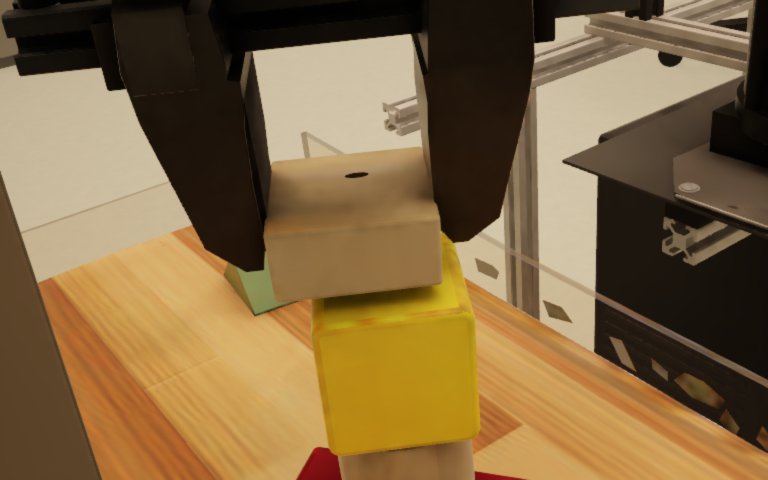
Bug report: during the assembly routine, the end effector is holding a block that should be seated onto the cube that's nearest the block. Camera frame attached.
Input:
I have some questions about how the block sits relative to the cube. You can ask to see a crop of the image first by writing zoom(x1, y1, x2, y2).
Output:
zoom(150, 120, 480, 450)
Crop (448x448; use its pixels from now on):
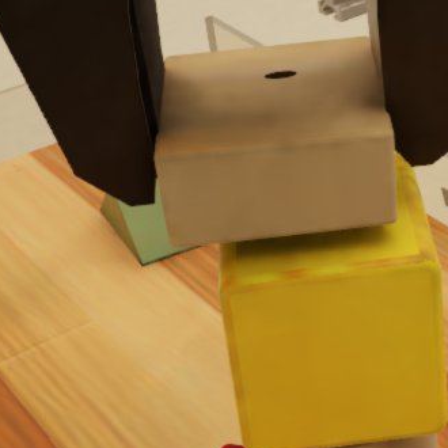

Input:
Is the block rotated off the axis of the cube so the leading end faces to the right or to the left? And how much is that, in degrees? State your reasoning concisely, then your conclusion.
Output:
Leading end at [280, 180]
10 mm back along its center line: [272, 117]
If it were straight, that would be at [272, 116]
The difference has a component of 0.3 px to the left
At about 7.44 px/mm, that's 0.3 / 7.44 = 0.0 mm
Its back end leans asin(0.0 / 10) = 0° that way
Answer: 0 deg

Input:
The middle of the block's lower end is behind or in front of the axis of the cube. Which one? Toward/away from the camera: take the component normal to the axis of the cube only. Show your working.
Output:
Leading end at [280, 180], cube at [320, 209]
Gap along the axis ≈ 3.4 mm
Pushed straight on, it lands at [283, 201]
Its miss has a component of 12.3 px away from the viewer
Scale that way ≈ 3.67 px/mm
Offset = 12.3 / 3.67 = 3.4 mm
Answer: behind
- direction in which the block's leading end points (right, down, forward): [0.10, 0.87, 0.49]
